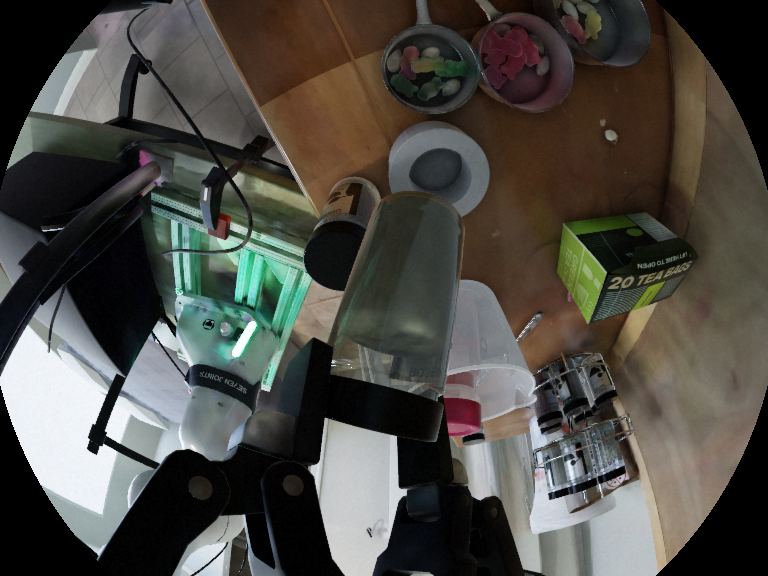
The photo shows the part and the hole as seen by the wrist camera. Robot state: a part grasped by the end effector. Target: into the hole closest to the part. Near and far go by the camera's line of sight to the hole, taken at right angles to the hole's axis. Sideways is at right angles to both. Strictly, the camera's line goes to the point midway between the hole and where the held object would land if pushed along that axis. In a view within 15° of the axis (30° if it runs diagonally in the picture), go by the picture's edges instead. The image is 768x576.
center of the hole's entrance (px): (440, 178)
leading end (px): (418, 224)
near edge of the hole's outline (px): (431, 149)
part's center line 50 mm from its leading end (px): (395, 322)
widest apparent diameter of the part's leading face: 92 px
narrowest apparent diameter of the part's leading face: 63 px
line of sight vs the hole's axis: 23 degrees
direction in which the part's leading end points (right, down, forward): [0.23, -0.85, 0.48]
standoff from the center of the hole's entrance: 68.3 mm
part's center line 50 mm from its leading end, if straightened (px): (430, 302)
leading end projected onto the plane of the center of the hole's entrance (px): (408, 175)
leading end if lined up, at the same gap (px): (463, 228)

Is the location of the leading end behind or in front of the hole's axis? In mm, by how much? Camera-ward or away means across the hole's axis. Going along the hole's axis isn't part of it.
in front, 9.5 mm

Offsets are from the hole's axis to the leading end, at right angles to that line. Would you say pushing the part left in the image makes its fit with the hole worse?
Yes

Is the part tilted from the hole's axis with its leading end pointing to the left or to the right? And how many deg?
right, 18 degrees

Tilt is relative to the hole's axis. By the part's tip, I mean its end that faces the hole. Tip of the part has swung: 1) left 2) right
2

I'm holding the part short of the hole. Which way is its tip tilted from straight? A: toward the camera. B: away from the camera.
A

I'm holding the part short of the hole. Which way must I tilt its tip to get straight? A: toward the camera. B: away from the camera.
B
